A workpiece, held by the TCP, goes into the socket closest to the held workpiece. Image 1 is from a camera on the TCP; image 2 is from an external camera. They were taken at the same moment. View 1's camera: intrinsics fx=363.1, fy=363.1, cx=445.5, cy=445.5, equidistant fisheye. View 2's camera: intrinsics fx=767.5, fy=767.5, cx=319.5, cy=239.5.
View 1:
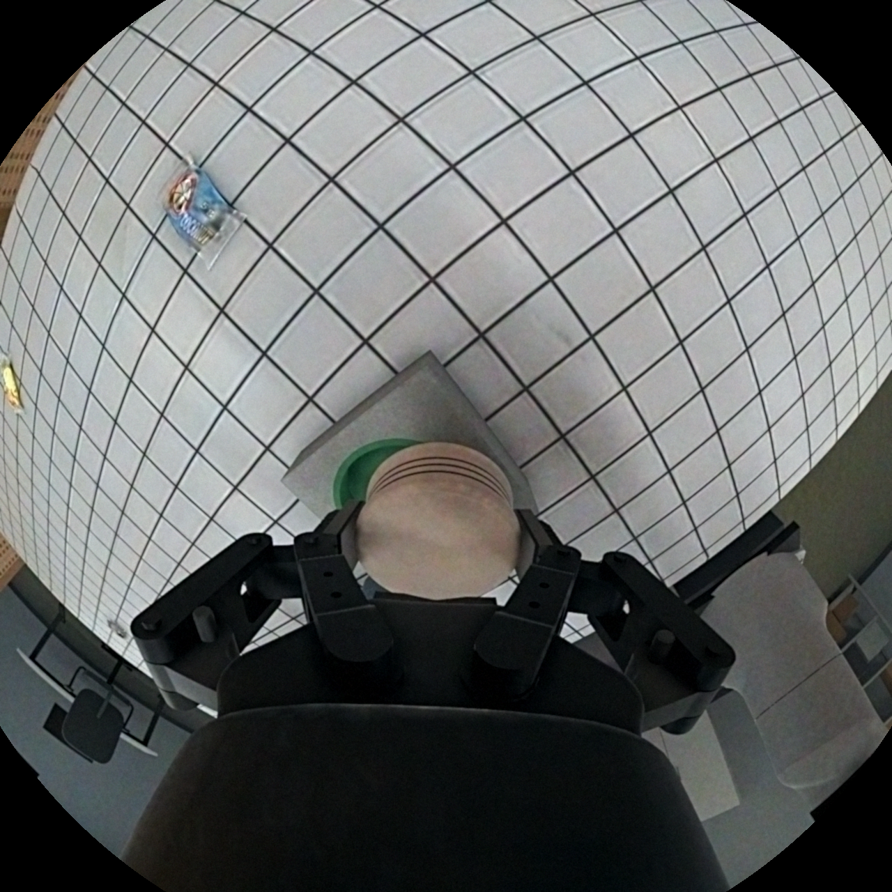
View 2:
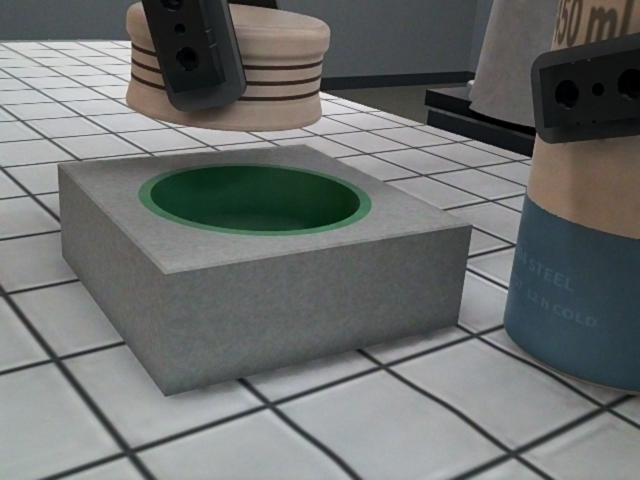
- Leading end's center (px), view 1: [439, 506]
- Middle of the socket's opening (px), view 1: [401, 502]
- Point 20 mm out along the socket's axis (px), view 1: [397, 526]
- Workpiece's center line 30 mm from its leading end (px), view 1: [437, 555]
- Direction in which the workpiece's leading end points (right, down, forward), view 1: [0.01, -0.49, 0.87]
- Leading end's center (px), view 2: [225, 107]
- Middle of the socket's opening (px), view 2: [256, 194]
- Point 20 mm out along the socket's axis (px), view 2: [259, 133]
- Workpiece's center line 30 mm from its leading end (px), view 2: [230, 14]
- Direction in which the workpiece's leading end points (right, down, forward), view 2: [-0.10, 0.92, 0.37]
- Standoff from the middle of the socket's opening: 23.0 mm
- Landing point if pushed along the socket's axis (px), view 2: [223, 173]
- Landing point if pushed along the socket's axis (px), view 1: [440, 478]

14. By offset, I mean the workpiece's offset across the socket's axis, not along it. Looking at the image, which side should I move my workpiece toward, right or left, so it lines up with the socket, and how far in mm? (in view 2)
Right, 11.2 mm

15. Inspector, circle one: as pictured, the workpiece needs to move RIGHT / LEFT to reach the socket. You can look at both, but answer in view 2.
Right

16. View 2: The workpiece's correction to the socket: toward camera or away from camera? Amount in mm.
Toward camera, 22.3 mm.

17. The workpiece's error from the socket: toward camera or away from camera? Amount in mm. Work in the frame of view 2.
Away from camera, 22.3 mm.

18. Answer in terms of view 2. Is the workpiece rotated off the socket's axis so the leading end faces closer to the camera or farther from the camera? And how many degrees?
Farther, 1 degree

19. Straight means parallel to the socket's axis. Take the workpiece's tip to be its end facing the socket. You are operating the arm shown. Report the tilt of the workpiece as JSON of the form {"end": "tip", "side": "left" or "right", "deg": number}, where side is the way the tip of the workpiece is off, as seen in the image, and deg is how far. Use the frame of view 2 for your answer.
{"end": "tip", "side": "left", "deg": 2}

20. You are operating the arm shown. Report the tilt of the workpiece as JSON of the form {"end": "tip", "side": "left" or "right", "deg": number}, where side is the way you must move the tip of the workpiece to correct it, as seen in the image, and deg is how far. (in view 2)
{"end": "tip", "side": "right", "deg": 2}
